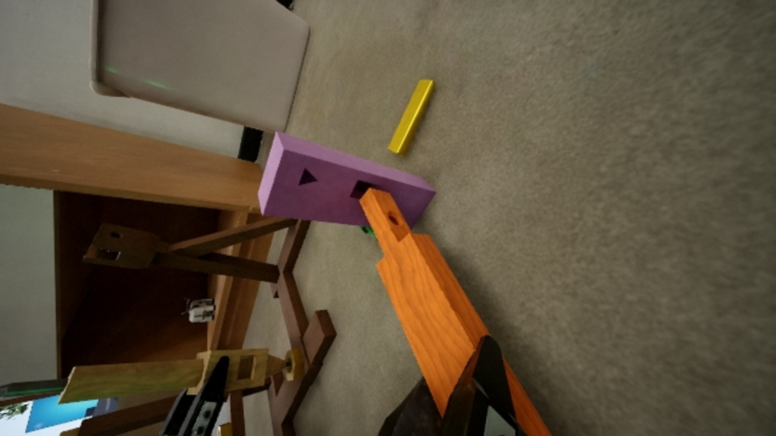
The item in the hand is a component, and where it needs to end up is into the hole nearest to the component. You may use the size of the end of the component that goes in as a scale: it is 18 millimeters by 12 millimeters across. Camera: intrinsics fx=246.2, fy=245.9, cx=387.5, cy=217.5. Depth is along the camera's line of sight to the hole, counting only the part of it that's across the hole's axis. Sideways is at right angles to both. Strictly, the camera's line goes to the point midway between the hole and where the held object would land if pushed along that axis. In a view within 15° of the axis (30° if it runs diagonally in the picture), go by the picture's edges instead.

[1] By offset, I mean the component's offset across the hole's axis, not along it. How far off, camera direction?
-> 5.1 mm too far from the camera.
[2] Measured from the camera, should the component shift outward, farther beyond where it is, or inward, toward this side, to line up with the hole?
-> Inward
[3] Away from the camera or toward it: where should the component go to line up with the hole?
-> Toward it
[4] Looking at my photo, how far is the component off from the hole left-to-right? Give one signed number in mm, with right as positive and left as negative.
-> +2.5 mm
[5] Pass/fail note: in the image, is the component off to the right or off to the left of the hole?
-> Off to the right
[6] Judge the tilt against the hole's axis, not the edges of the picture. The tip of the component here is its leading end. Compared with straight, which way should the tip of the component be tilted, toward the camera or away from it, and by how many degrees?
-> Away from the camera, 9°
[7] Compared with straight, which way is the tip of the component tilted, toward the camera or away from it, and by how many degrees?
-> Toward the camera, 9°
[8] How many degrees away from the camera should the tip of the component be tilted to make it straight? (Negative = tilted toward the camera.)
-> 9°
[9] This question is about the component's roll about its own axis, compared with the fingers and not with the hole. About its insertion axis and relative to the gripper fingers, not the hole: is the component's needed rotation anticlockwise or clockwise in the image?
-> anticlockwise
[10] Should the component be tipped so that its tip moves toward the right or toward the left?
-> Its tip should move toward the left.
